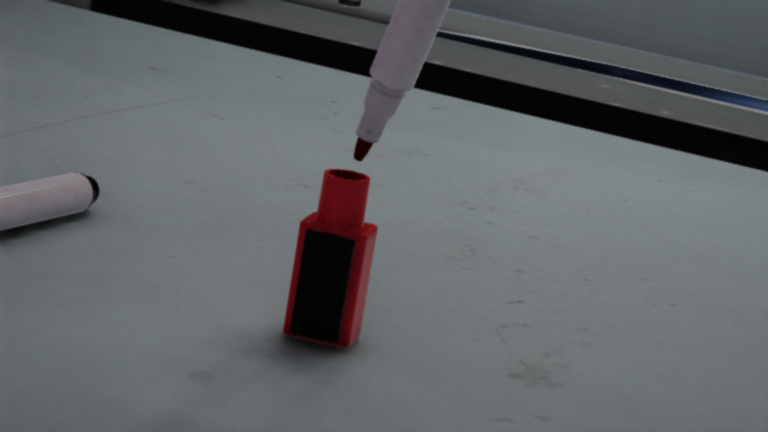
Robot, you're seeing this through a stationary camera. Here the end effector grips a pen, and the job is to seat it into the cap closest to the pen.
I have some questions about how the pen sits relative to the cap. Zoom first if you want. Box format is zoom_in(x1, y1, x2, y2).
zoom_in(260, 0, 470, 210)
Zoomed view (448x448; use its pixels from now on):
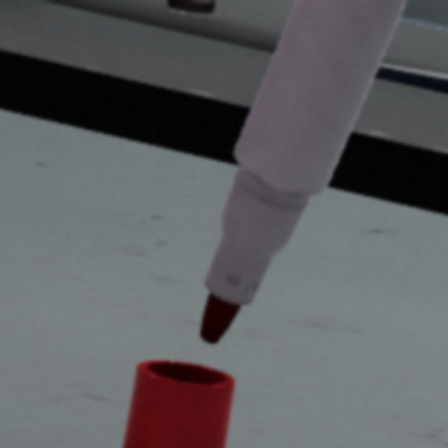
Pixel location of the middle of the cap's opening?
(186, 373)
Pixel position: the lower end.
(208, 340)
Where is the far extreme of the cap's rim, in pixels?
(187, 364)
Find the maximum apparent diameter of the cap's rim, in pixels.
81 px
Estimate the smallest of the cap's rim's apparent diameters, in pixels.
18 px
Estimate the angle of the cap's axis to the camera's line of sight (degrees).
77 degrees
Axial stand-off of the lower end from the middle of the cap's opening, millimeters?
2.4 mm
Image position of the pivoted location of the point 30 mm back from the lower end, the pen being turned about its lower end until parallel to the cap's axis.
(259, 22)
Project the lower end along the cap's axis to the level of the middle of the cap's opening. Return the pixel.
(204, 365)
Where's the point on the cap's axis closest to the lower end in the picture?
(190, 347)
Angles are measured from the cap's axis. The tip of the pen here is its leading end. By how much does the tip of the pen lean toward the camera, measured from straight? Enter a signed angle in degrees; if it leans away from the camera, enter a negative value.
-11°
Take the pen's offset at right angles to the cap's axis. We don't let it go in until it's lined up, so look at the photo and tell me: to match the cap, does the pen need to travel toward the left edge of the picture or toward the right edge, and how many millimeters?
Toward the left edge, 1.5 mm
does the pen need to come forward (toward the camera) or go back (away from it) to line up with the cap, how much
forward, 4.3 mm
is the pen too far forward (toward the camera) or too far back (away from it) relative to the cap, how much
too far back, 4.3 mm
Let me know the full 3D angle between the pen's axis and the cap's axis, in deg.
17 degrees
